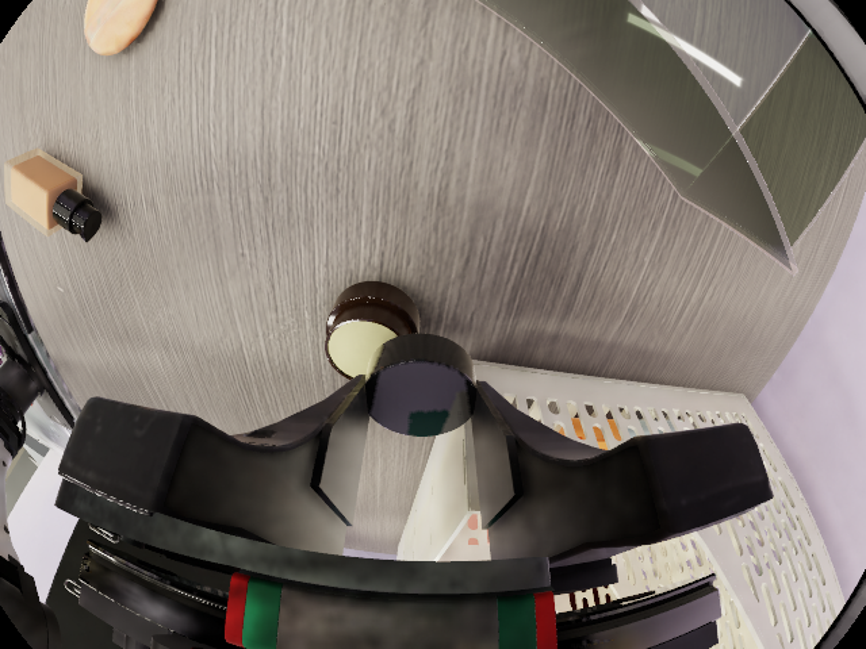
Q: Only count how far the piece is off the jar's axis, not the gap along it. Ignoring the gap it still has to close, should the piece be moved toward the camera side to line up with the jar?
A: No
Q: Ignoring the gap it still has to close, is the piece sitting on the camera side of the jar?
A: Yes
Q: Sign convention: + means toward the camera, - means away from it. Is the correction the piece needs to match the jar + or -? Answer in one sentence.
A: The correction is -.
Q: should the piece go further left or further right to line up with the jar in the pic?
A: further left
